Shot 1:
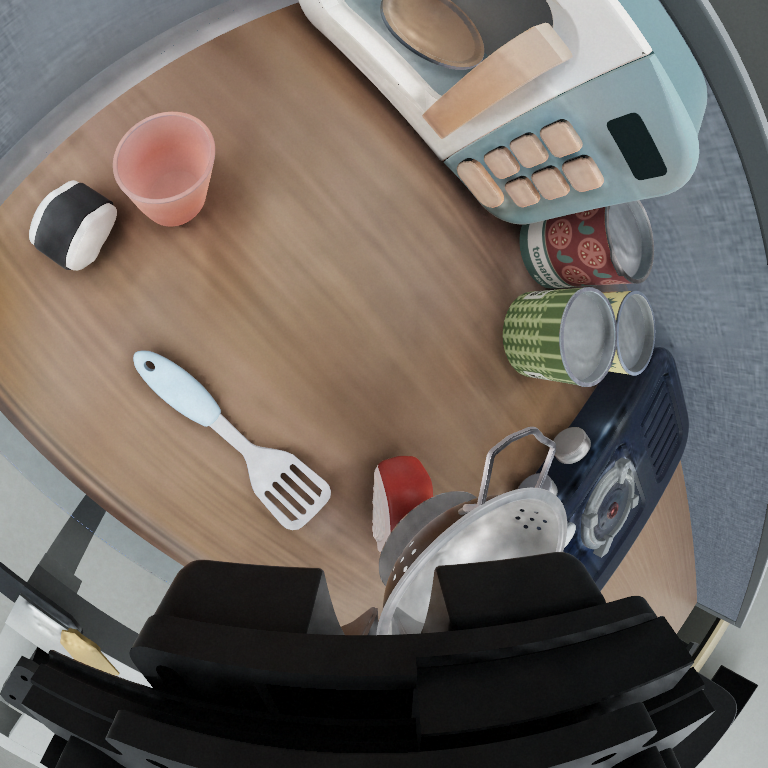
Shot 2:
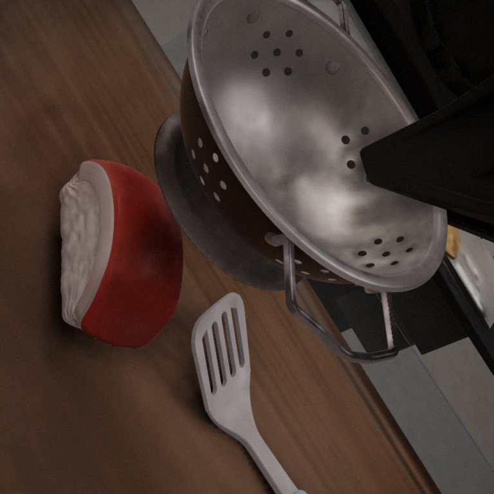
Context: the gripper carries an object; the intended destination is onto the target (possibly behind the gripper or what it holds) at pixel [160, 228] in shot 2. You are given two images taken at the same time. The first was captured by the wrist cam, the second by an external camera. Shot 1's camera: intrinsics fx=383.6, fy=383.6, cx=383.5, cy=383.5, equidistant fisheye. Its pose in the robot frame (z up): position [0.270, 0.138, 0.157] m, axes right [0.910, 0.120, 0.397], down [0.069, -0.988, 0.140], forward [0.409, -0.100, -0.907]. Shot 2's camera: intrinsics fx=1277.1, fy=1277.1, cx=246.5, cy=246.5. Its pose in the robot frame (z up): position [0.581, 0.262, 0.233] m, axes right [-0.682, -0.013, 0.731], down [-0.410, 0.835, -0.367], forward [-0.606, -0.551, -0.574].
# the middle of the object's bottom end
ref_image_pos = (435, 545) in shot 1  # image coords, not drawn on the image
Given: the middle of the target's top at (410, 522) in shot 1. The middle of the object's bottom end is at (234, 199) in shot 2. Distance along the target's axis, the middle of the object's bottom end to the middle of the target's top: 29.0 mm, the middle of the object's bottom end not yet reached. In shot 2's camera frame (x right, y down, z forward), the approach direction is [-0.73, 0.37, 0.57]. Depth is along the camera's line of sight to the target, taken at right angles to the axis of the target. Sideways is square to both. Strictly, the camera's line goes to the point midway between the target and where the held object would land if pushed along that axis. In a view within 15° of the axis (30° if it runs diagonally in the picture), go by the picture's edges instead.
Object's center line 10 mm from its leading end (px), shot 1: (447, 557)
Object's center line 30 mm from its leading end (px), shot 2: (307, 144)
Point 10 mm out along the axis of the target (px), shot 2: (183, 215)
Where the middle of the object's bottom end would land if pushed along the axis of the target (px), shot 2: (164, 236)
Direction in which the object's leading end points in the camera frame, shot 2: [-0.67, 0.48, 0.56]
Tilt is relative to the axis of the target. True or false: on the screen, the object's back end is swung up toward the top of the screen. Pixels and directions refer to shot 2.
True
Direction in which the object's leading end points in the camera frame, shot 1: [-0.45, -0.24, 0.86]
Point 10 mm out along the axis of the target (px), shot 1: (419, 531)
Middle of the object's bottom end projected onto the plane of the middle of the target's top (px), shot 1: (407, 519)
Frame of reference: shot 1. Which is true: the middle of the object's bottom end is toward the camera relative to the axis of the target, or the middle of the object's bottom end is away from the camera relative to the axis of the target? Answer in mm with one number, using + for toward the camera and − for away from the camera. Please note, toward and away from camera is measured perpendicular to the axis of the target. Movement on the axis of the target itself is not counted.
2.8
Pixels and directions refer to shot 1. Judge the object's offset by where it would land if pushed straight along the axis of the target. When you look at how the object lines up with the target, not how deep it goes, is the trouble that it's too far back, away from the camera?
No
